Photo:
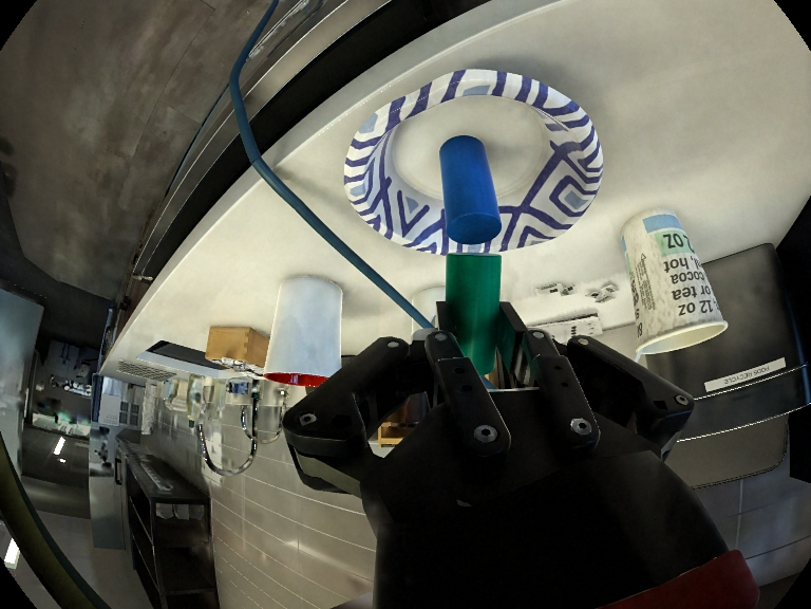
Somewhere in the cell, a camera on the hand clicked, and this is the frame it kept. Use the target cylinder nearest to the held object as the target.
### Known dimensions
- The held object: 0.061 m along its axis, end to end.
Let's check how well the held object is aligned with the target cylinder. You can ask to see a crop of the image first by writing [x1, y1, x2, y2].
[320, 190, 570, 440]
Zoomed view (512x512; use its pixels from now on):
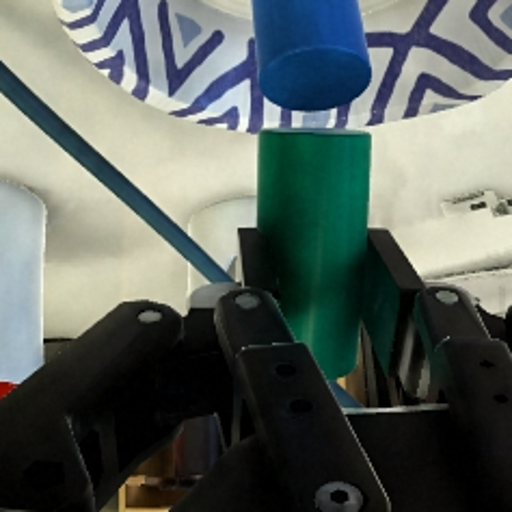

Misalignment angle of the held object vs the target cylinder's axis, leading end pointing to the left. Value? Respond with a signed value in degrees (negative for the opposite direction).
-8

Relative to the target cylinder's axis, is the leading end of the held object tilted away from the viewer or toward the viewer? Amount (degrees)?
Toward, 33°

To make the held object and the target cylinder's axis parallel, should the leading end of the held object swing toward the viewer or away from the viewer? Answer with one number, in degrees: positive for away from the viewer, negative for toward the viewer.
33

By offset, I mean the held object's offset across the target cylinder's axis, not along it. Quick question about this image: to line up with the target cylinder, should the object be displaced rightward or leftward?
It should be displaced rightward.

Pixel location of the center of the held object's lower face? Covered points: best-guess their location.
(314, 129)

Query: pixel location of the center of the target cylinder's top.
(315, 83)

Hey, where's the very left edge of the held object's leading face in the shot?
(257, 128)

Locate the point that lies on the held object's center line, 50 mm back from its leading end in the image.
(307, 323)

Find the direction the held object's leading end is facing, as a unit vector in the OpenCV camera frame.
[0.00, -0.98, -0.21]

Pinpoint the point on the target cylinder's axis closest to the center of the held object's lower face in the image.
(321, 125)

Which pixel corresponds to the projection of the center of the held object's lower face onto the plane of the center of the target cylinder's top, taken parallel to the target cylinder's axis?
(309, 87)

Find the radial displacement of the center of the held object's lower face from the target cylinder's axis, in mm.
2 mm
